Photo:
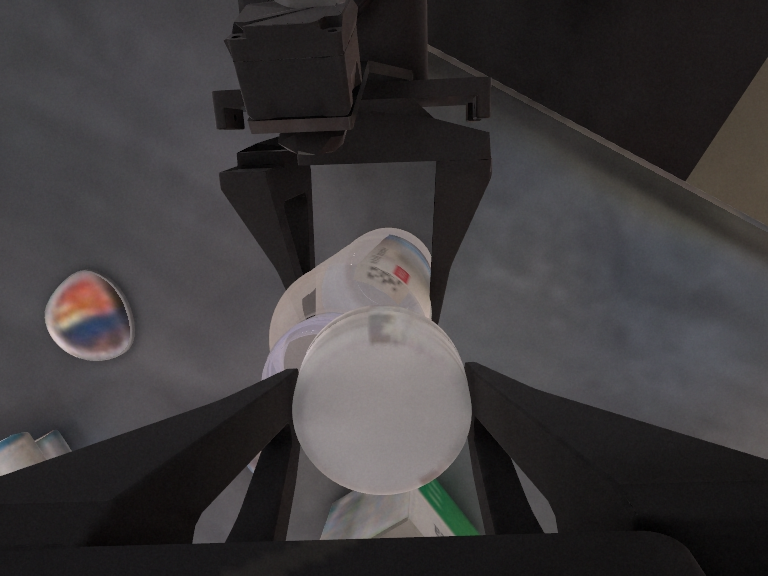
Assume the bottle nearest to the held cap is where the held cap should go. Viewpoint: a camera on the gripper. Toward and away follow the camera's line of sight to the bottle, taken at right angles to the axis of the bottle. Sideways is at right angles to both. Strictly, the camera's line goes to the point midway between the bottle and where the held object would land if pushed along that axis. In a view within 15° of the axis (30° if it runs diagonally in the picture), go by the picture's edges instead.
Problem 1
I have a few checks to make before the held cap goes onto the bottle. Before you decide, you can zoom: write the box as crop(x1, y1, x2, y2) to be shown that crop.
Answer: crop(170, 136, 610, 576)
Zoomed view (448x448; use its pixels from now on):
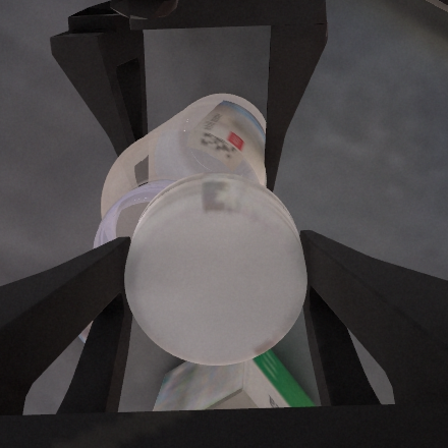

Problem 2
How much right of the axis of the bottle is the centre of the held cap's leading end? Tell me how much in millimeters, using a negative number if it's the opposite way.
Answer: 14.0

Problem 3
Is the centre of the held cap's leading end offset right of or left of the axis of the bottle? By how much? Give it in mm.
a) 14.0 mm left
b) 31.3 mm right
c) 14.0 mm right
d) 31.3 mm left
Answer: c

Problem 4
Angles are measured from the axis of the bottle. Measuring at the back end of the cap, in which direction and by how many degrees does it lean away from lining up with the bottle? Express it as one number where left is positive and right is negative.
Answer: -5°

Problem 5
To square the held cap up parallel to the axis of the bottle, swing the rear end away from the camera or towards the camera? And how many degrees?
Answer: 3 deg away

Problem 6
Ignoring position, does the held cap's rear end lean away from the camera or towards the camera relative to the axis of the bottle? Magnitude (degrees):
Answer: 3 deg towards

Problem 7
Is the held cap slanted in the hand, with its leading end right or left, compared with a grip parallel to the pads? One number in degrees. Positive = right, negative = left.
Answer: 0

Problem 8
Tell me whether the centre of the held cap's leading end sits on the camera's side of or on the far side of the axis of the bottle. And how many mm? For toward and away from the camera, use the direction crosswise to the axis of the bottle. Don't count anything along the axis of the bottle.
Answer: 12.0 mm to the camera's side

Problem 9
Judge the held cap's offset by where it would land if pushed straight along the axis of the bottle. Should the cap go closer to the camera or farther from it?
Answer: Farther

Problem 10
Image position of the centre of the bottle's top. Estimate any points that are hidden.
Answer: (154, 258)

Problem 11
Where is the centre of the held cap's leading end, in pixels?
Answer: (216, 251)

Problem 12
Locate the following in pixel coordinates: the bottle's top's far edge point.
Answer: (132, 312)

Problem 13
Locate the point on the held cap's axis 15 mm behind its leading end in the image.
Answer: (215, 276)

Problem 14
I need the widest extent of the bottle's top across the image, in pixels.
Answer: 129

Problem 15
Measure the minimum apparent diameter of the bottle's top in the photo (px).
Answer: 116

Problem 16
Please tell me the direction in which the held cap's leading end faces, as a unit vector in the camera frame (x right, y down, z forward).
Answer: [0.01, -0.20, 0.98]

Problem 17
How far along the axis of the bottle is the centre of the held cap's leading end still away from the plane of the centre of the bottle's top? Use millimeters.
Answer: 6.2 mm

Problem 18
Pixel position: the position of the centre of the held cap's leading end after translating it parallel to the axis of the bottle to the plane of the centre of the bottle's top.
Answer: (219, 242)

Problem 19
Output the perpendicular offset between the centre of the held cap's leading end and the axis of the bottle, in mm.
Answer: 18.4
